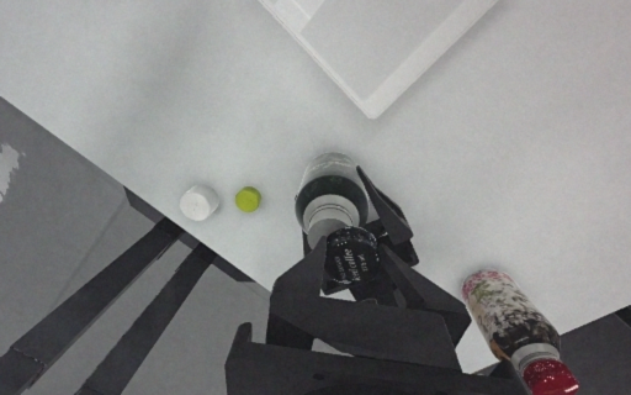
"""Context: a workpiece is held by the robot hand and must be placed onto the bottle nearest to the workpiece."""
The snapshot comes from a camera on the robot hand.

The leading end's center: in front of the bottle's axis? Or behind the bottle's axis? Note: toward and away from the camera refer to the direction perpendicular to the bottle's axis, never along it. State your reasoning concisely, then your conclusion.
Leading end at (350, 247), bottle at (330, 238)
Gap along the axis ≈ 4.3 mm
Pushed straight on, it lands at (349, 244)
Its miss has a component of 5.4 px away from the viewer
Scale that way ≈ 1.16 px/mm
Offset = 5.4 / 1.16 = 4.7 mm
Final answer: Behind
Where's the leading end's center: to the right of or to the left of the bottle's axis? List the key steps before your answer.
Leading end at (350, 247), bottle at (330, 238)
Gap along the axis ≈ 4.3 mm
Pushed straight on, it lands at (349, 244)
Its miss has a component of 19.5 px to the right
Scale that way ≈ 1.38 px/mm
Offset = 19.5 / 1.38 = 14.1 mm
Final answer: Right
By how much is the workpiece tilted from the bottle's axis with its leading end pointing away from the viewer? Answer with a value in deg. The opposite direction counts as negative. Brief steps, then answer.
If it were straight, the workpiece would be seen about 35° from end-on
It's seen about 37° from end-on
Its tail end leans 37 - 35 = 2° away from the viewer, so its leading end points toward the viewer
Final answer: -2
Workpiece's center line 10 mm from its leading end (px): (350, 256)
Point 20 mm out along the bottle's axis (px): (329, 255)
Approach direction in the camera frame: [0.08, -0.41, 0.91]
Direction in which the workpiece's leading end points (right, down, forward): [0.06, -0.45, 0.89]
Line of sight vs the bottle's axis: 33°
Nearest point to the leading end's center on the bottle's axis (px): (330, 242)
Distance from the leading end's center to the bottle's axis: 14.9 mm
